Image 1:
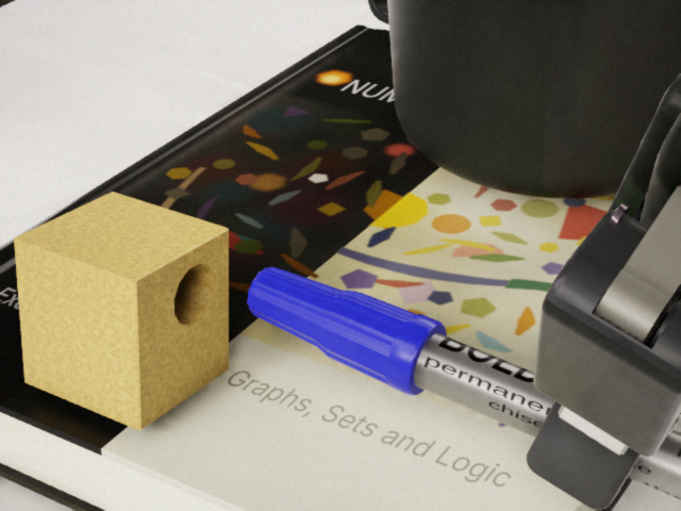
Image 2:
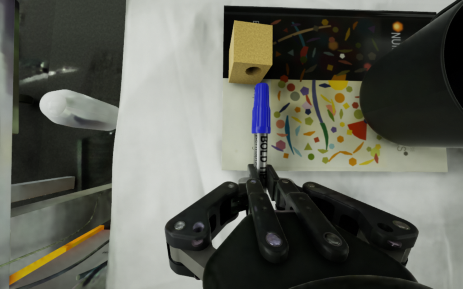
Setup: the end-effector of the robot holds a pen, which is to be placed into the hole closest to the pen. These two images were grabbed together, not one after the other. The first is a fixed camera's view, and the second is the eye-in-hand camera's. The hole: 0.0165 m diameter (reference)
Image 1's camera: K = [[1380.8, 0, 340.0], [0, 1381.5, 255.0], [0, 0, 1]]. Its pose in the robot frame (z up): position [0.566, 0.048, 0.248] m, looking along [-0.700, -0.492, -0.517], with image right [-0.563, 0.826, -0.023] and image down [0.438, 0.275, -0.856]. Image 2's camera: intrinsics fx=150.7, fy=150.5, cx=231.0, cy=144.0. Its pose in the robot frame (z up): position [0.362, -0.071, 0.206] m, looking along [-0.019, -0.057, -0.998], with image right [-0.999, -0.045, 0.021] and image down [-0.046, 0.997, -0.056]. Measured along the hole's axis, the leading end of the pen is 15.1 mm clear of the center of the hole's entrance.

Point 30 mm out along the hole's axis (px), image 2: (253, 99)
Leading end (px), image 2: (261, 84)
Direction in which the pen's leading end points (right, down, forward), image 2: [0.01, -1.00, -0.03]
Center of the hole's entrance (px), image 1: (194, 294)
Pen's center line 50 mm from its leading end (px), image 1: (428, 360)

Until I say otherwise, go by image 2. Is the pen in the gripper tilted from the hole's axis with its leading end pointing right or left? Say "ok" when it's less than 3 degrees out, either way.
ok
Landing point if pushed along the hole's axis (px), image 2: (261, 70)
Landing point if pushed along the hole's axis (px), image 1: (213, 273)

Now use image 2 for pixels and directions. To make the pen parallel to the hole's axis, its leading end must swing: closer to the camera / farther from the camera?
Farther

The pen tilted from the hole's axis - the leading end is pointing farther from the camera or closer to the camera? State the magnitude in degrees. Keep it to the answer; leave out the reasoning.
Closer, 5 degrees
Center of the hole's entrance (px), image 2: (253, 71)
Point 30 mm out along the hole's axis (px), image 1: (289, 328)
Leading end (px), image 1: (260, 289)

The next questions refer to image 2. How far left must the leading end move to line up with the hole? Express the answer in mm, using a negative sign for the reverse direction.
+9

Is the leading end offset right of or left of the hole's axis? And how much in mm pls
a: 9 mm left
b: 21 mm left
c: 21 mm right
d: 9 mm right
d
